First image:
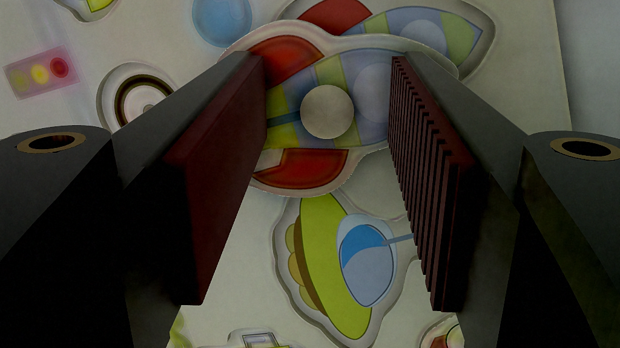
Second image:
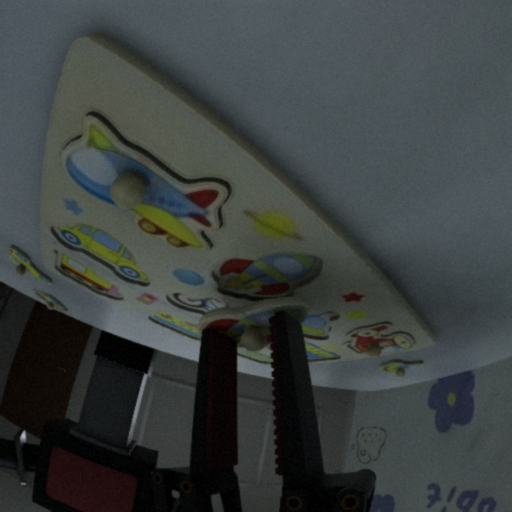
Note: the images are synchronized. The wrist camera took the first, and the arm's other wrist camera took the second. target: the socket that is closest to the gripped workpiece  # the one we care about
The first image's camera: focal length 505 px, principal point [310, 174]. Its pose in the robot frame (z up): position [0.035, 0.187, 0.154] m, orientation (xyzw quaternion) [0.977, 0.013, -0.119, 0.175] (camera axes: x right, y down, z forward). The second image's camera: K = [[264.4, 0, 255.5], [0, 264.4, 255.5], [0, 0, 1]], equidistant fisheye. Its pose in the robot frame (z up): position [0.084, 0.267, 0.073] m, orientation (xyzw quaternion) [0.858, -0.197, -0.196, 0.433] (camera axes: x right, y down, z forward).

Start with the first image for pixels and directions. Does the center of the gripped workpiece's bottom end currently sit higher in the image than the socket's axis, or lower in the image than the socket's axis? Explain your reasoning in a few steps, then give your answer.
Leading end at [316, 106], socket at [362, 63]
Gap along the axis ≈ 20.0 mm
Pushed straight in, it lands at [331, 92]
Its miss has a component of 29.5 px down in the image
Scale that way ≈ 3.4 px/mm
Offset = 29.5 / 3.4 = 8.7 mm
Final answer: Lower

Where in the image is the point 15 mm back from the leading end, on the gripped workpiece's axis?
[313, 120]

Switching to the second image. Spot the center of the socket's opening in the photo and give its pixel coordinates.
[262, 280]

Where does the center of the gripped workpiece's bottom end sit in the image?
[250, 322]

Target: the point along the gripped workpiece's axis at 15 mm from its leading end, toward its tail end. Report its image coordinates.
[249, 349]

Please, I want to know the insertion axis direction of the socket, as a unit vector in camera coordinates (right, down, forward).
[0.16, -0.82, 0.55]

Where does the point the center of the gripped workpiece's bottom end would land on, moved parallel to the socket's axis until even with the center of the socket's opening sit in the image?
[256, 289]

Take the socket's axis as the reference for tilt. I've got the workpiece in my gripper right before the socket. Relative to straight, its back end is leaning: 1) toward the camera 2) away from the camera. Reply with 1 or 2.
1

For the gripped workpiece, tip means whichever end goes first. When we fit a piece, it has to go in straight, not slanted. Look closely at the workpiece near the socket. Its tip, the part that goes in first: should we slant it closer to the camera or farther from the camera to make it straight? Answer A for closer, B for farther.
A
